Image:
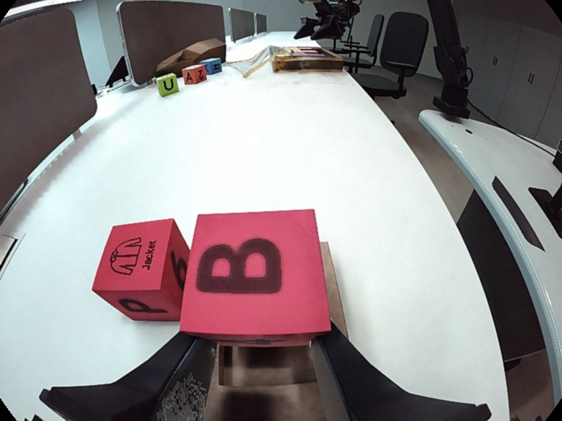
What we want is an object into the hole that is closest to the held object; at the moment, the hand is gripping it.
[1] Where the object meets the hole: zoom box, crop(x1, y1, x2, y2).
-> crop(160, 141, 440, 421)
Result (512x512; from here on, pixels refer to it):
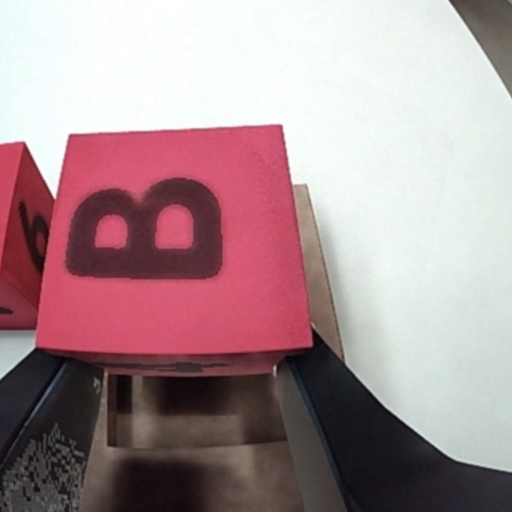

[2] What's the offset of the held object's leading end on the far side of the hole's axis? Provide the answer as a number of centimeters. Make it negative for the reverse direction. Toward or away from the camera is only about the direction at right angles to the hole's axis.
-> 1.84

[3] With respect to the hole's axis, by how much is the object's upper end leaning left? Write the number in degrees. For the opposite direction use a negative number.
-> 1.7

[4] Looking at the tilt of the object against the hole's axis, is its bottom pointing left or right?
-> Right

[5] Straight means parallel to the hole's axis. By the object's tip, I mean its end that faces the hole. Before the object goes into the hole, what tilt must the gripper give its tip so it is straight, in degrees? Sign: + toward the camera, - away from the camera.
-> +5.7°

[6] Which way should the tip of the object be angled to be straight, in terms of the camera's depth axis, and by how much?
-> Toward the camera, 5.7°

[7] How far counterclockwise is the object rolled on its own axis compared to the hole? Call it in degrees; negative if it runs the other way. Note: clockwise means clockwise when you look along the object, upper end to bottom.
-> -2.1

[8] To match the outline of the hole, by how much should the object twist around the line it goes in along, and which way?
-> Anticlockwise, 2.1°.

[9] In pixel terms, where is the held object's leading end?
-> [192, 295]

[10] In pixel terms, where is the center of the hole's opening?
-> [200, 357]

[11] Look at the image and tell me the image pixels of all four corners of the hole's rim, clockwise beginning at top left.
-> [112, 278], [282, 267], [307, 437], [106, 447]

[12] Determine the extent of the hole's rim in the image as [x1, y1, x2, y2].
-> [106, 267, 307, 447]

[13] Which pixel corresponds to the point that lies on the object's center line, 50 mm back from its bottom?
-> [169, 227]

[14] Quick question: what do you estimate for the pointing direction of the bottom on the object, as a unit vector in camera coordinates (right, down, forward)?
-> [0.03, 0.62, 0.79]

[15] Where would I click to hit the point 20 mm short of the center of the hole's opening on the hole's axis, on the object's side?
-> [195, 340]

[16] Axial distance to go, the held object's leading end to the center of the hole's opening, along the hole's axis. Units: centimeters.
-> Hard to tell when looking along the axis: roughly 0.00 to 1.00 cm. A look from the side would help.

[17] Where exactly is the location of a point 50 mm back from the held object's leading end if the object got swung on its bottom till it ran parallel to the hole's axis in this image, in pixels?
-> [171, 205]
